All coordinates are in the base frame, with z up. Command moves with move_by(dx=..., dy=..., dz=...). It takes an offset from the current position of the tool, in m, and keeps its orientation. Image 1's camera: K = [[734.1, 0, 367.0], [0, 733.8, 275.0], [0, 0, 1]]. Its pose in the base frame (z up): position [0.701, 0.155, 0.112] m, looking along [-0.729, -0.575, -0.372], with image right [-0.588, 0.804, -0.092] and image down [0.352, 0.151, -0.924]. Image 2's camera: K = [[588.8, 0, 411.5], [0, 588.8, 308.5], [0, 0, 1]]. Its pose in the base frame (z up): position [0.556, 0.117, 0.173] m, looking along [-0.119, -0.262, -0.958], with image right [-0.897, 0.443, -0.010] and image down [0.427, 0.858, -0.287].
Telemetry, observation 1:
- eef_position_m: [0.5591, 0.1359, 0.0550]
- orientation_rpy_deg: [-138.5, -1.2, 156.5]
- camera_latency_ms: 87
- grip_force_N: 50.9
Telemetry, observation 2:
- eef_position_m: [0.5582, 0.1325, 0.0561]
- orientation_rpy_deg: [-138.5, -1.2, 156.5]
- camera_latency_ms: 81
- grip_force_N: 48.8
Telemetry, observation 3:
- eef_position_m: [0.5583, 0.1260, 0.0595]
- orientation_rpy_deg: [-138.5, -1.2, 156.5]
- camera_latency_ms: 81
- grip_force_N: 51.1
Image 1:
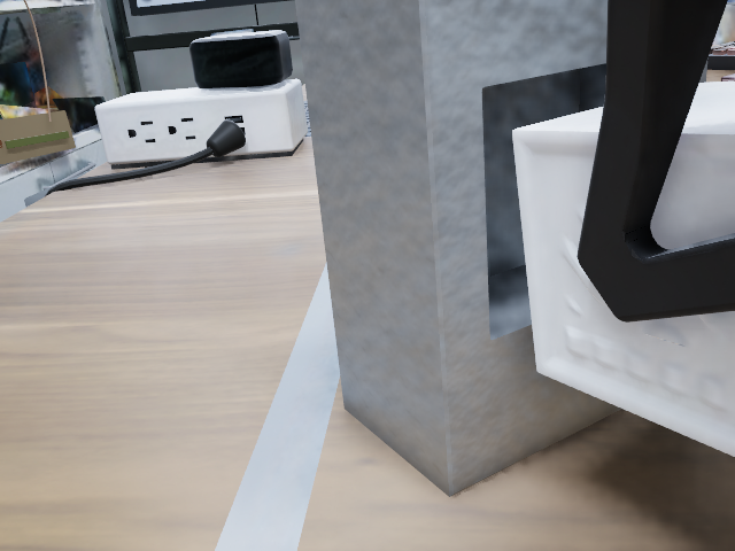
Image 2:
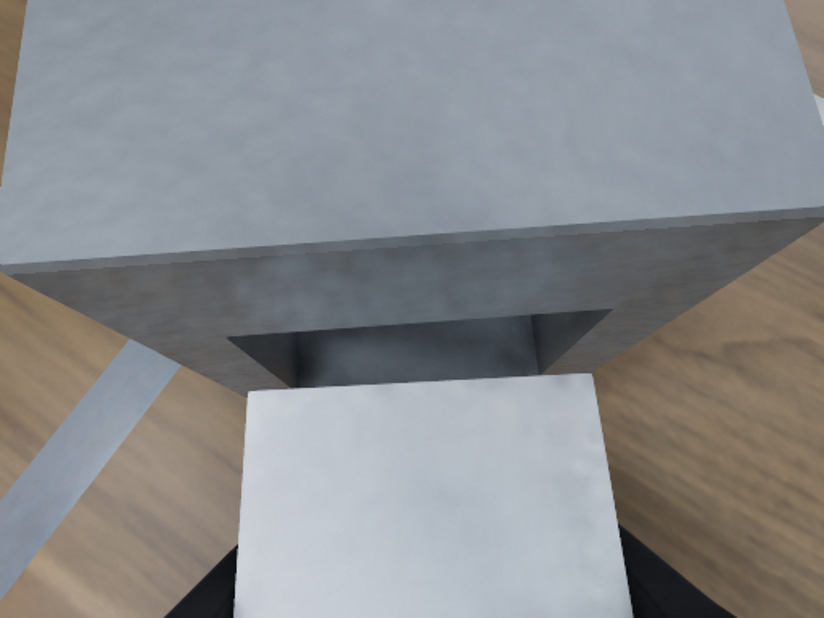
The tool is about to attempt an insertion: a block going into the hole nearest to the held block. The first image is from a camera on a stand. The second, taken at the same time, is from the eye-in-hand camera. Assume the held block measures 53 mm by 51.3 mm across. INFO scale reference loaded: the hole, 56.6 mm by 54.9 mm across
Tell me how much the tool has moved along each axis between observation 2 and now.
[0.0001, -0.0065, 0.0034]
